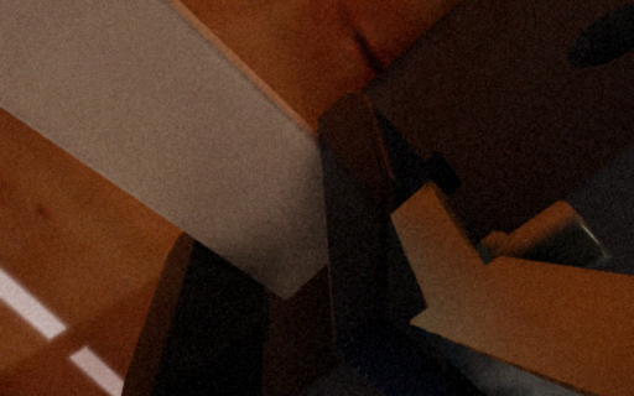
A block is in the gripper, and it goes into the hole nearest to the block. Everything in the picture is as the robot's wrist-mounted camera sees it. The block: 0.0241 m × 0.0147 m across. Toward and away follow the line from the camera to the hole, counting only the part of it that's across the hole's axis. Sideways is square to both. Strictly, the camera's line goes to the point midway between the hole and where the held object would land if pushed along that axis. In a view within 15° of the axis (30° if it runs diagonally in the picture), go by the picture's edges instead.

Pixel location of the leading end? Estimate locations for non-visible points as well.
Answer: [324, 234]
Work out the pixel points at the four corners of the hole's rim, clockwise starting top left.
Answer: [343, 229], [438, 150], [463, 183], [353, 271]
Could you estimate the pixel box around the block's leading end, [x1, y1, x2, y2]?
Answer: [270, 172, 387, 302]
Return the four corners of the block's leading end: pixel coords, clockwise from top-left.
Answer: [270, 256], [358, 172], [387, 209], [287, 302]
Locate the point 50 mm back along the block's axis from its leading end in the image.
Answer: [88, 42]
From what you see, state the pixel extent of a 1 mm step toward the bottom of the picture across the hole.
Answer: 5.3
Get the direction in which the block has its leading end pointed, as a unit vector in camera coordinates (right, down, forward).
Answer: [0.65, 0.56, 0.52]
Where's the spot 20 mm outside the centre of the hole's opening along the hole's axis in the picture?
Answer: [326, 136]
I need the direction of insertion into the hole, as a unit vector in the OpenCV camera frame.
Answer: [0.67, 0.64, 0.38]
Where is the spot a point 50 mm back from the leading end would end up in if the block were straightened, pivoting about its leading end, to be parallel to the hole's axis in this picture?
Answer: [99, 29]
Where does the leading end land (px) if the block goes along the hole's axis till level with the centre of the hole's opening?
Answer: [350, 258]
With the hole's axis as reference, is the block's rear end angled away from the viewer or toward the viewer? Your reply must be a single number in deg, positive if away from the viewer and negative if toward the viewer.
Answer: -9.3
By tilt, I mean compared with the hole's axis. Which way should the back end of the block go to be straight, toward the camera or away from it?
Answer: Away from the camera, by 9.3°.
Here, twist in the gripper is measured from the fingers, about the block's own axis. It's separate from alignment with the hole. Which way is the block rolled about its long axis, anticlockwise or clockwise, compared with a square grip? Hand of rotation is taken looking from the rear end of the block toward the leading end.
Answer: Anticlockwise
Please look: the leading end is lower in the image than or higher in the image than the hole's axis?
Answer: Lower
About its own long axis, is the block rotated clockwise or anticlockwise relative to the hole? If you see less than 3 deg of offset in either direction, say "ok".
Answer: Anticlockwise
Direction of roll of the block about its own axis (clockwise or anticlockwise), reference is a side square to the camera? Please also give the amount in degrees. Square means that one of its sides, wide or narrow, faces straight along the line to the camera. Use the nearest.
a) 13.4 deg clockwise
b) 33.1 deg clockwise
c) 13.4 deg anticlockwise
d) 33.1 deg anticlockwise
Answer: a
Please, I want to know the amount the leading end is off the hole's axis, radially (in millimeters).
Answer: 12.9 mm
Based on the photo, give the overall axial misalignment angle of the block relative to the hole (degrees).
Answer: 9.5 deg
